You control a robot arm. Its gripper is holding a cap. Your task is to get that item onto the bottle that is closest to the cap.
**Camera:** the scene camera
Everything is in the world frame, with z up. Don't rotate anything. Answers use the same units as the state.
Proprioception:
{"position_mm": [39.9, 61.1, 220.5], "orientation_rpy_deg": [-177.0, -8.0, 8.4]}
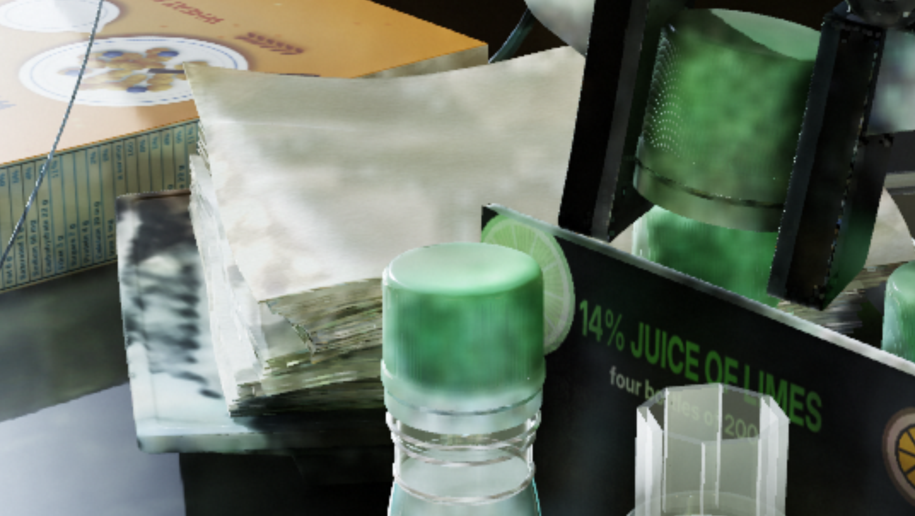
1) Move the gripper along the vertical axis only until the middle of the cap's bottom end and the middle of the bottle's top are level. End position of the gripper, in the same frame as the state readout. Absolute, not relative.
[39.9, 61.1, 189.2]
